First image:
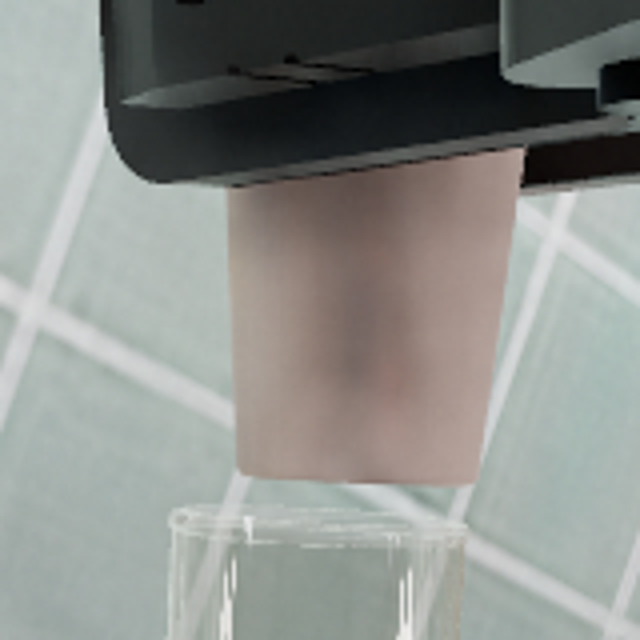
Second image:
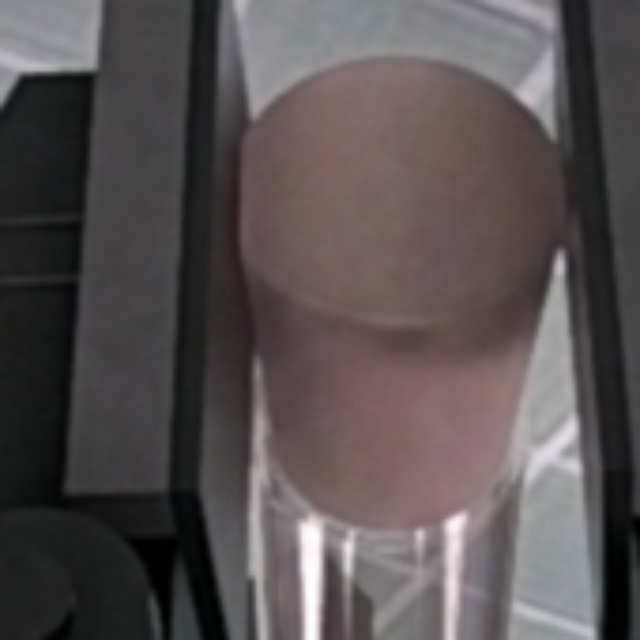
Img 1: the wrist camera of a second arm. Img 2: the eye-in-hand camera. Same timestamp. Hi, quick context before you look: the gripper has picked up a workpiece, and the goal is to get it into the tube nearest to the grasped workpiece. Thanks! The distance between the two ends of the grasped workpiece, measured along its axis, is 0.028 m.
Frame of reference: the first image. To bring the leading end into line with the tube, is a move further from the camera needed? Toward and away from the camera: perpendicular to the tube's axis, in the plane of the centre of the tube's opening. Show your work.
The first image: leading end at x=356, y=481, tube at x=319, y=517
The second image: leading end at x=391, y=434, tube at x=388, y=417
Let g be the gap along the axis, d the offset away from the first image's camera, and s the offset to the right in the first image
s ≈ 2.2 mm
In the first image it looks 2.4 mm out along the axis: 1.0 g + 0.05 d = 2.4
In the second image it looks 0.2 mm across the axis (right is positive): 0.74 d + 0.67 s = 0.2
Solving: g = 2.5 mm, d = -1.7 mm
Final answer: yes
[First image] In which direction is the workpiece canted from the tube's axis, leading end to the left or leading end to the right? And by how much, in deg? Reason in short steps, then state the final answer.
Leading end at x=356, y=481
10 mm back along its center line: x=364, y=320
If it were straight, that would be at x=366, y=320
The difference has a component of 1.4 px to the left
At about 15.93 px/mm, that's 1.4 / 15.93 = 0.1 mm
Its rear end leans asin(0.1 / 10) = 1° that way, so its leading end points to the right
Final answer: right, 1°
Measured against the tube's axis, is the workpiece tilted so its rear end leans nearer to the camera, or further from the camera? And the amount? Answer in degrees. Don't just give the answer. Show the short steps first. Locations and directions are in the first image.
If it were straight, the workpiece would be seen about 88° from end-on
It's seen about 89° from end-on
Its rear end leans 89 - 88 = 1° further from the camera, so its leading end points nearer to the camera
Final answer: further, 1°
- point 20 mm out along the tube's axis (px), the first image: x=337, y=198
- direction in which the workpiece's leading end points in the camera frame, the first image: [-0.04, 0.99, 0.17]
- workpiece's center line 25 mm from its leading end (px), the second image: x=397, y=209
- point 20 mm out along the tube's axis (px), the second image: x=391, y=247
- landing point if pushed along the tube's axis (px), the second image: x=391, y=453
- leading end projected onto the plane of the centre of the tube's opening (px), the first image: x=354, y=520
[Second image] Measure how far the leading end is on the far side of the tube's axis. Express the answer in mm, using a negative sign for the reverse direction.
-2.8
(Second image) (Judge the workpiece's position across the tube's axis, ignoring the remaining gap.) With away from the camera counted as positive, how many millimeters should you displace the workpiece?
2.8 mm
